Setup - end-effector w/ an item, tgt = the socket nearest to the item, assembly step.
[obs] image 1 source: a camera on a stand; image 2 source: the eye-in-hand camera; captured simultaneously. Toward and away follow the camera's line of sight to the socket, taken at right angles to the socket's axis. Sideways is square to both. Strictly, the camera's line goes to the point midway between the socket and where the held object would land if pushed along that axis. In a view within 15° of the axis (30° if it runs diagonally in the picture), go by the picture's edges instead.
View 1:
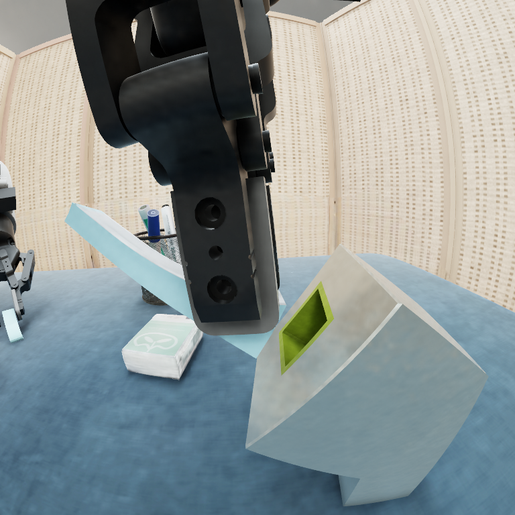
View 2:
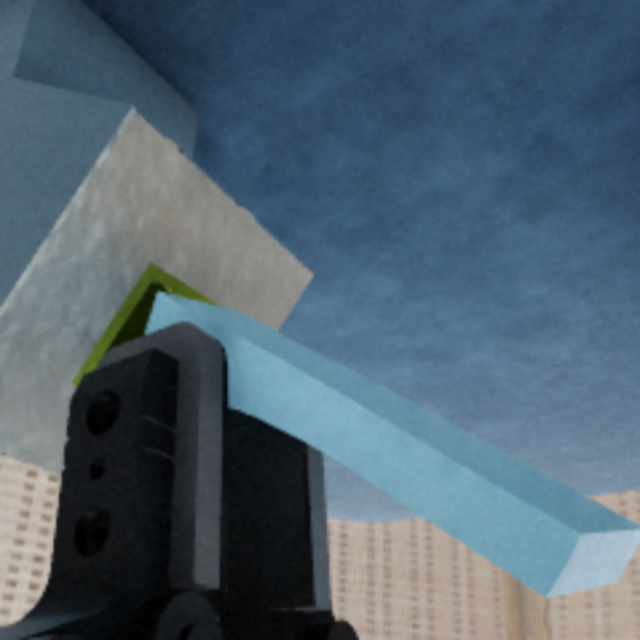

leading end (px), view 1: (269, 325)
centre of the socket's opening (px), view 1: (301, 327)
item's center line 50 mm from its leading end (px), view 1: (138, 243)
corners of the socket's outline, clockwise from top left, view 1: (317, 288), (329, 318), (282, 369), (282, 331)
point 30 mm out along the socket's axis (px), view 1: (228, 282)
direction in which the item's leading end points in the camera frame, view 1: [0.85, 0.52, 0.07]
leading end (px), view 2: (183, 349)
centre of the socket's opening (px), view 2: (165, 352)
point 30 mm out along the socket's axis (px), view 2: (260, 416)
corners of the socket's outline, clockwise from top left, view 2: (157, 272), (235, 328), (173, 425), (86, 381)
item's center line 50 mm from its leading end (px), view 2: (402, 479)
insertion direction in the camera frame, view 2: [-0.61, -0.36, 0.71]
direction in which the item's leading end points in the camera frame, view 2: [-0.63, -0.35, 0.70]
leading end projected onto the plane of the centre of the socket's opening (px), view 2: (149, 327)
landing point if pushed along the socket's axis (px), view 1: (298, 342)
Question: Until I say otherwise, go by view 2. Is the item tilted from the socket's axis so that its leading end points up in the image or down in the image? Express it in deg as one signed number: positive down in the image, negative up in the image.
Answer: 1
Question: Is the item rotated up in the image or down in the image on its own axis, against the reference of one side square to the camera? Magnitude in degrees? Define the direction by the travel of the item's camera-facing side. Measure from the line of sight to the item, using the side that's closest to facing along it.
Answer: down, 12 deg
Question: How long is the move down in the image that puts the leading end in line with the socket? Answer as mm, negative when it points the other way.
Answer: 2.3
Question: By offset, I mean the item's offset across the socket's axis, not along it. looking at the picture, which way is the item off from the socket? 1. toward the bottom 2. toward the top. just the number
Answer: 2
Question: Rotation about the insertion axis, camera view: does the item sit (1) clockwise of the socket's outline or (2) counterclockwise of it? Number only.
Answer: 2
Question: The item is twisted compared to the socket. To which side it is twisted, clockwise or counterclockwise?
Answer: Counterclockwise
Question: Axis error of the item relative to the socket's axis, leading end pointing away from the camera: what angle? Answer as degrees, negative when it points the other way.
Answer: -1
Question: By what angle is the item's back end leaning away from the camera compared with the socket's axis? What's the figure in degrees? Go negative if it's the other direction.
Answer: 1
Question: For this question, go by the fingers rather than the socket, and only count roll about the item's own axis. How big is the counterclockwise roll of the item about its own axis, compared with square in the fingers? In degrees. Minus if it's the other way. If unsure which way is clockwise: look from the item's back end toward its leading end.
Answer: 11
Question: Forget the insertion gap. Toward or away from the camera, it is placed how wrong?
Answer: Too much toward the camera
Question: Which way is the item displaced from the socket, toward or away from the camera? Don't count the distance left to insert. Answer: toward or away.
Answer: toward
